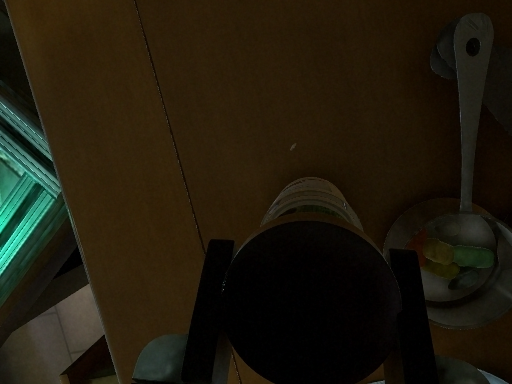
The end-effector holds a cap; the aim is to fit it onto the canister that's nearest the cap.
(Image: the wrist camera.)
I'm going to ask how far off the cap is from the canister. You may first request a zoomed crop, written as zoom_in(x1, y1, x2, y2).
zoom_in(160, 144, 400, 384)
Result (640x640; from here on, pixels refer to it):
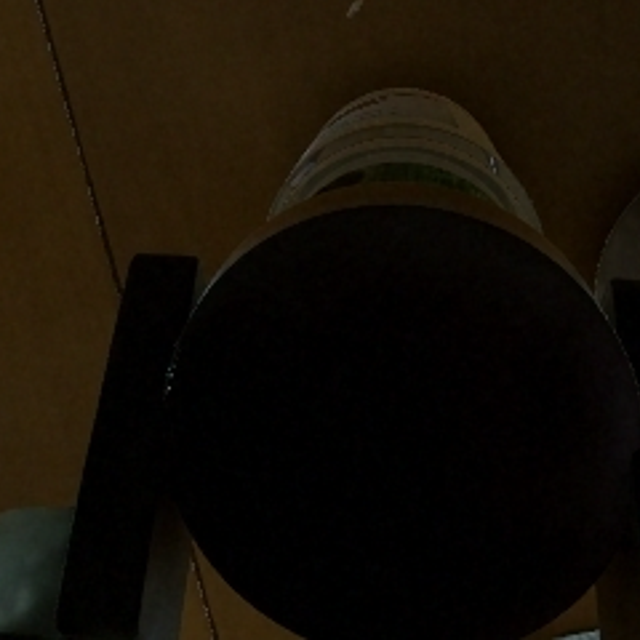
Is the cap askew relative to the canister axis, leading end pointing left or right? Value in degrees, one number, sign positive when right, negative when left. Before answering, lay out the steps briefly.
Leading end at (395, 392)
10 mm back along its center line: (395, 433)
If it were straight, that would be at (395, 432)
The difference has a component of 0.3 px right
At about 10.89 px/mm, that's 0.3 / 10.89 = 0.0 mm
Its back end leans asin(0.0 / 10) = 0° that way
Final answer: 0
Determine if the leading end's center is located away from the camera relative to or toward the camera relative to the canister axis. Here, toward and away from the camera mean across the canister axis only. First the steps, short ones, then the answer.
Leading end at (395, 392), canister at (400, 287)
Gap along the axis ≈ 33.6 mm
Pushed straight on, it lands at (397, 300)
Its miss has a component of 13.6 px away from the camera
Scale that way ≈ 7.2 px/mm
Offset = 13.6 / 7.2 = 1.9 mm
Final answer: Away
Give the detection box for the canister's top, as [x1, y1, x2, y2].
[262, 147, 545, 423]
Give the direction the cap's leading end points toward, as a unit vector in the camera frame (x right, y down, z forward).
[0.14, -0.13, 0.98]
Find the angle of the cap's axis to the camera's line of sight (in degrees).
22
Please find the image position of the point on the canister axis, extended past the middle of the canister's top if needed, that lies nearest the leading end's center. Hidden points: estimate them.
(399, 374)
